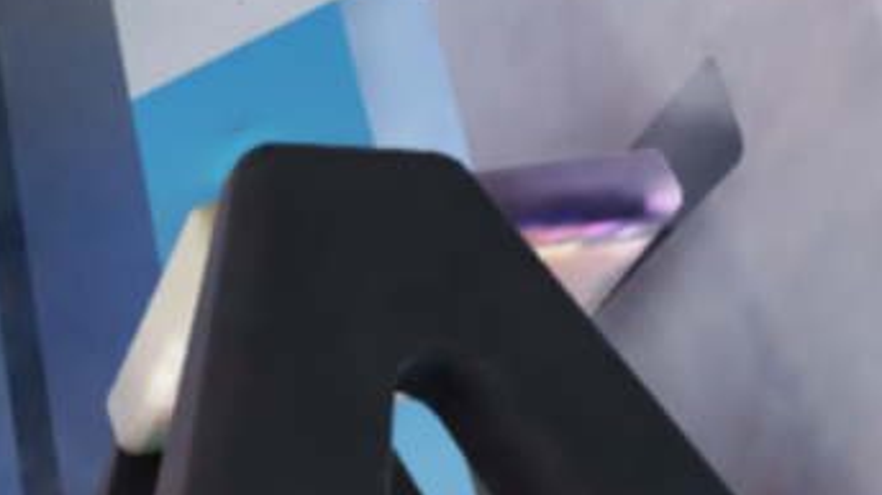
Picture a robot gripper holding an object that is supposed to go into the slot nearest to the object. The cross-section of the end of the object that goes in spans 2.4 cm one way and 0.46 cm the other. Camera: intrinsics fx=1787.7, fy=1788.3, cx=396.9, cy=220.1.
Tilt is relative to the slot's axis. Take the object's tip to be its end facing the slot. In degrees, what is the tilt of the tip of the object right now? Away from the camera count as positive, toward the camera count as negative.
+6°
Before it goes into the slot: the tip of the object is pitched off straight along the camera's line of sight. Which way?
Away from the lens
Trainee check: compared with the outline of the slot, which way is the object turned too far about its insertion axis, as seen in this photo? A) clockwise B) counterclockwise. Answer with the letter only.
B
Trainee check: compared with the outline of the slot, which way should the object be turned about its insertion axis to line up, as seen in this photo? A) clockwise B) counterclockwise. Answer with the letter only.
A
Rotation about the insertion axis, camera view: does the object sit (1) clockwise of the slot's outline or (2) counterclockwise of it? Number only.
2
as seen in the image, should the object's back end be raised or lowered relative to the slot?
it should be raised.
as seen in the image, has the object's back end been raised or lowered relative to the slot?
it's been lowered.
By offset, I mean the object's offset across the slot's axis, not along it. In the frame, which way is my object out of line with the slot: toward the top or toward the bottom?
bottom
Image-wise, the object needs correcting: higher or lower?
Higher
